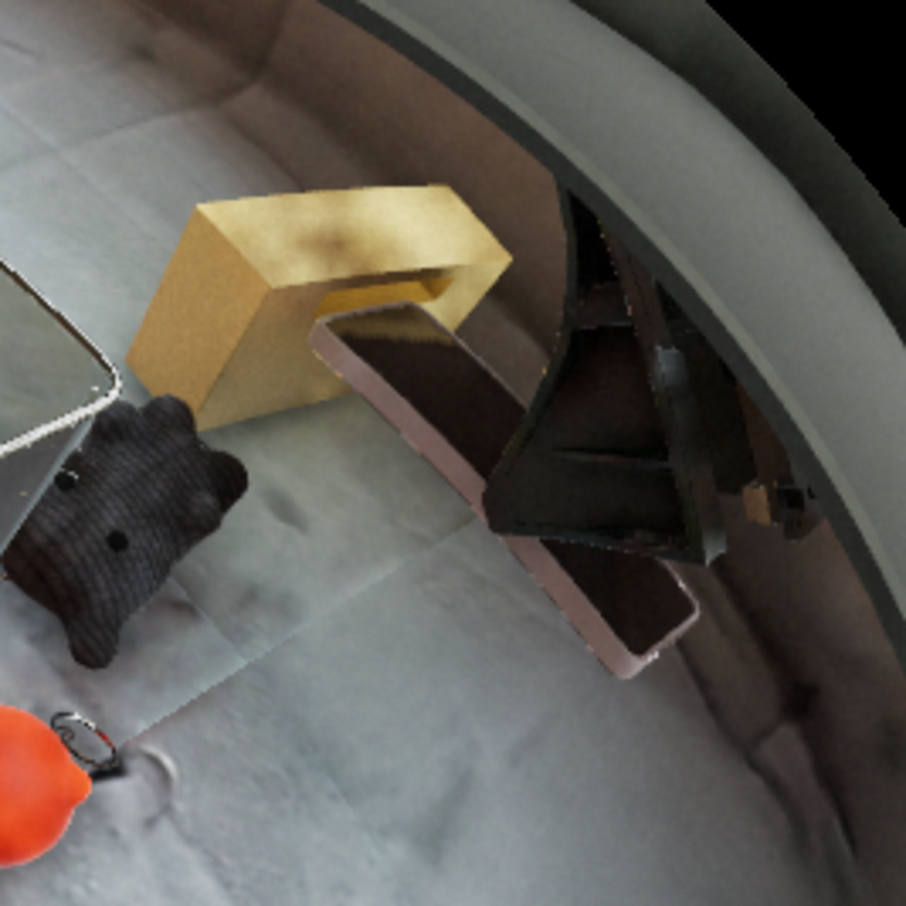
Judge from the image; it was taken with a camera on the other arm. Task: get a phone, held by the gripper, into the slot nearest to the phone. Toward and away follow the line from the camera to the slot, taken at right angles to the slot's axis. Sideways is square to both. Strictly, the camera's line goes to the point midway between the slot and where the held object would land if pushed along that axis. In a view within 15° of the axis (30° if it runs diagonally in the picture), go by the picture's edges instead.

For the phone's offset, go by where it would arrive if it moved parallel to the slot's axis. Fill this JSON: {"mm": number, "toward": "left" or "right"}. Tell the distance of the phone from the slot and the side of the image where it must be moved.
{"mm": 13, "toward": "right"}
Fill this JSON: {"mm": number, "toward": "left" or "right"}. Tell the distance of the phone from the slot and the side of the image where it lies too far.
{"mm": 13, "toward": "left"}
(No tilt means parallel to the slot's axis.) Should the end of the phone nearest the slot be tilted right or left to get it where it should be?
right
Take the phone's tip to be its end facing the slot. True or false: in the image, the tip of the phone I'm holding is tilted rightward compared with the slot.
False
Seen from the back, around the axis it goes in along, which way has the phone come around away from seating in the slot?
Clockwise
